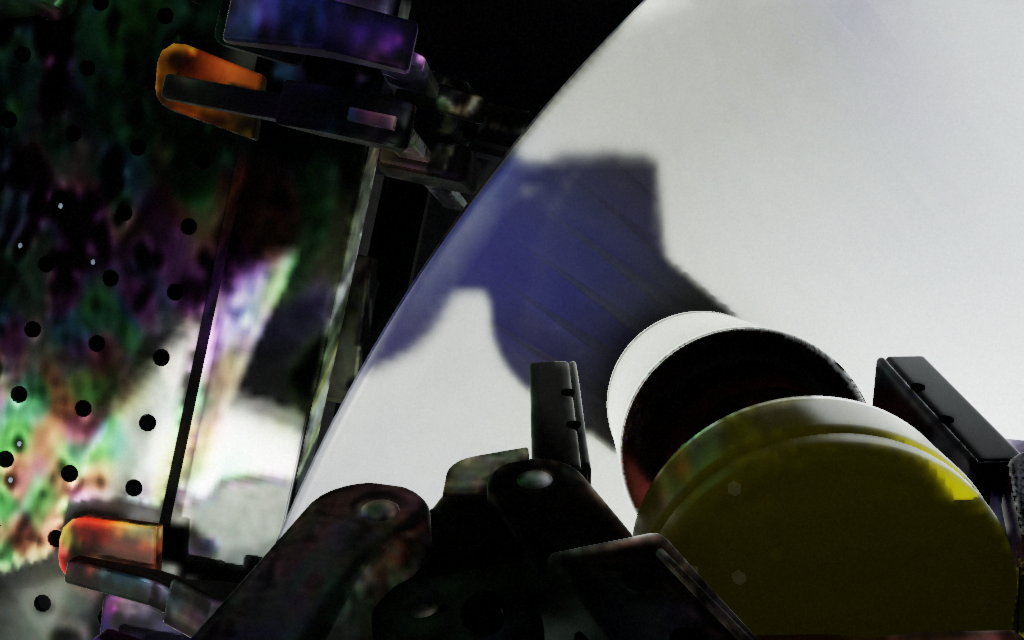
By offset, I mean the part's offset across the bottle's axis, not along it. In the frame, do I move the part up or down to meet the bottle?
down

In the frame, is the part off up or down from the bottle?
up

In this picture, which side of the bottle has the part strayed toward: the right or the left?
It has strayed toward the left.

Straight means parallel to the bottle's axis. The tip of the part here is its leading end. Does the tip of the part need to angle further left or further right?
Further right

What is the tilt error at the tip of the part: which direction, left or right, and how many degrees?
Left, 3°

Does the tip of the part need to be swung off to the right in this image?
Yes.

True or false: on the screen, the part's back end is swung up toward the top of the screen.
False

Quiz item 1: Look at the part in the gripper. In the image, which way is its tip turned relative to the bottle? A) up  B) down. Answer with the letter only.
A

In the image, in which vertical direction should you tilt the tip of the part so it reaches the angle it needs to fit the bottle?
Down
